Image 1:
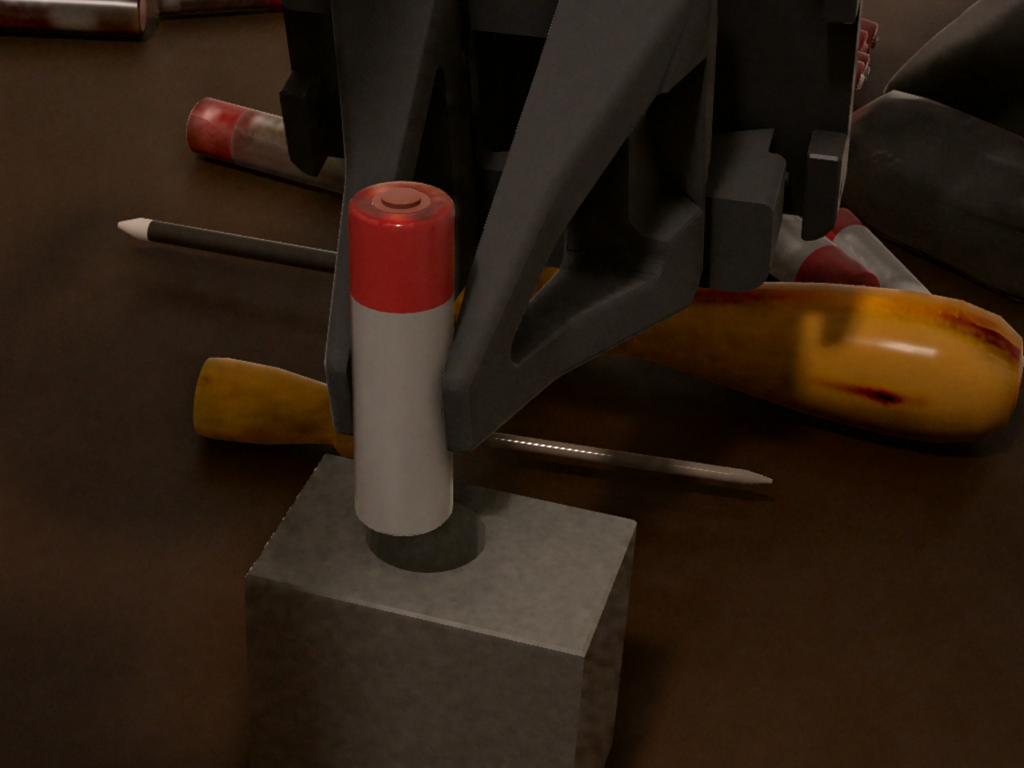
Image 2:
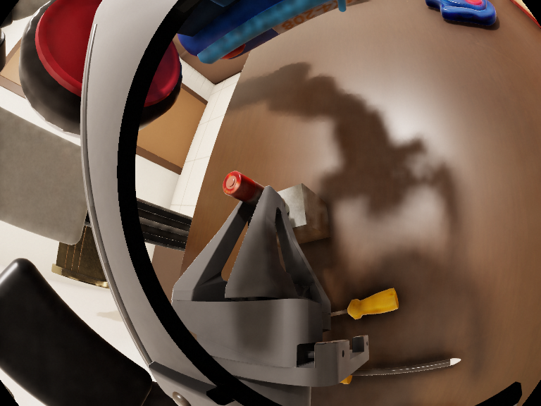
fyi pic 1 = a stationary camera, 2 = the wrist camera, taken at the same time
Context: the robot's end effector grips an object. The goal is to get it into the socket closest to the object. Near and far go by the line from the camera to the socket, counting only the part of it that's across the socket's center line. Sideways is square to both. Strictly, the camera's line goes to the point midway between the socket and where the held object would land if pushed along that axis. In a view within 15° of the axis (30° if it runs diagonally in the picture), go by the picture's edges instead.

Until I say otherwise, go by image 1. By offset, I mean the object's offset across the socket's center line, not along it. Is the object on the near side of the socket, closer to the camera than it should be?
Yes
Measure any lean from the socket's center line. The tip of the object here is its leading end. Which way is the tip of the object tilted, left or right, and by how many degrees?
Right, 2 degrees
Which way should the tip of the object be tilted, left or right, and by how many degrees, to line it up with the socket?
Left, 2 degrees
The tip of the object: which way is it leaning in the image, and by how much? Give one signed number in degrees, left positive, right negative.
-2°
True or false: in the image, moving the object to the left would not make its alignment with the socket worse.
False
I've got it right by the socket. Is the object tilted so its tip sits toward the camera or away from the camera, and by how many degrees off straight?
Tip toward the camera, 4°
